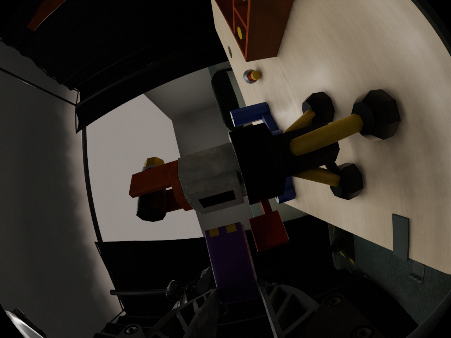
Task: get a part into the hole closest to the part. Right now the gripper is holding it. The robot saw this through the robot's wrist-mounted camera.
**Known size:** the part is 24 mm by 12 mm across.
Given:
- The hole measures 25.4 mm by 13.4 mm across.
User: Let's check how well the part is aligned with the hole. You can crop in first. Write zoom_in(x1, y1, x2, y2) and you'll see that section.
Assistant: zoom_in(120, 148, 310, 338)
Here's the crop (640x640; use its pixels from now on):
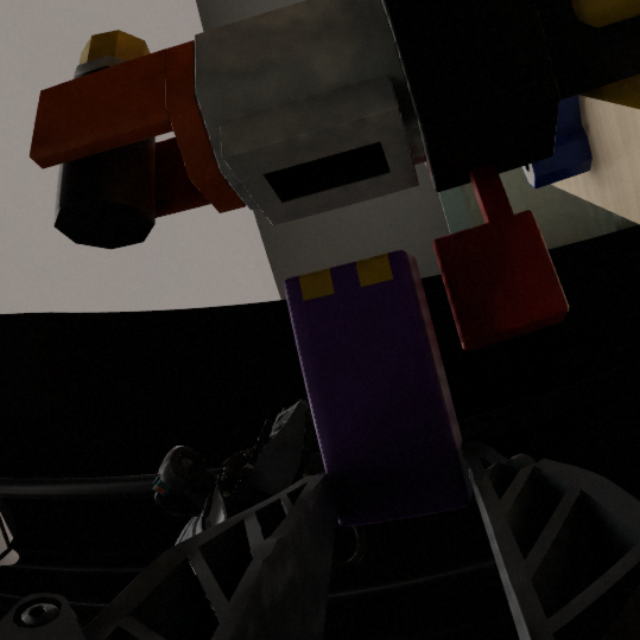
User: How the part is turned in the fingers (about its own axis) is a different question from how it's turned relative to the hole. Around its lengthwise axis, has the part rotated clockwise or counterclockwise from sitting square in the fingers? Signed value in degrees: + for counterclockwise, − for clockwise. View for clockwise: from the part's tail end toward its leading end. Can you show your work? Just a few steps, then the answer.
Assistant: Across its leading end, its midline runs from [291, 280] to [410, 250]
Square in the fingers, that would run from [289, 280] to [411, 251]
So it's rolled about 5° counterclockwise
=> 5
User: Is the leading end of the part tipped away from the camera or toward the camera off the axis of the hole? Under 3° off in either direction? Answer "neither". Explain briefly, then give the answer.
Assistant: If it were straight, the part would be seen about 67° from end-on
It's seen about 82° from end-on
Its tail end leans 82 - 67 = 15° away from the camera, so its leading end points toward the camera
=> Toward
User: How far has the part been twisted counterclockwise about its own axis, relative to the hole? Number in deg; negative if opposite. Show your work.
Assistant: Across its leading end, its midline runs from [291, 280] to [410, 250]
Matched to the hole, that would run from [289, 280] to [411, 251]
So it's rolled about 5° counterclockwise
=> 5
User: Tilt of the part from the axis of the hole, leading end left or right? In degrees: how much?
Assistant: Left, 1°
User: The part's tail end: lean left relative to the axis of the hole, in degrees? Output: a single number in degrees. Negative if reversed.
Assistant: -1
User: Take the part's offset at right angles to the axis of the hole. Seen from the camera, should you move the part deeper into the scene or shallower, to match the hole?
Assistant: Deeper
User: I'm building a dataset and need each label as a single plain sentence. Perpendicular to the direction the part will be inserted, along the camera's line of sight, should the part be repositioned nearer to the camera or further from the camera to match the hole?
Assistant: It should be repositioned further from the camera.
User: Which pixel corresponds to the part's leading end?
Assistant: [349, 266]
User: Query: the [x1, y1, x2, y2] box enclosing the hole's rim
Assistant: [261, 140, 391, 203]
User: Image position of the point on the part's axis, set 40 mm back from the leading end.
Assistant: [398, 467]
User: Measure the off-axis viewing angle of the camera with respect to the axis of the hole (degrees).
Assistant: 58°
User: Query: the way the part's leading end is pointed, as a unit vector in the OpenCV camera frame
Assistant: [-0.22, -0.88, 0.43]
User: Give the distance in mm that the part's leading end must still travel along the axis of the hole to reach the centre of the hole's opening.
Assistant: 22.7 mm
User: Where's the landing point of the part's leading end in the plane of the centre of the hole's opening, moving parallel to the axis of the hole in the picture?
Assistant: [329, 168]
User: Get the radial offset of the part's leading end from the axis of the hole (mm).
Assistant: 2.0 mm
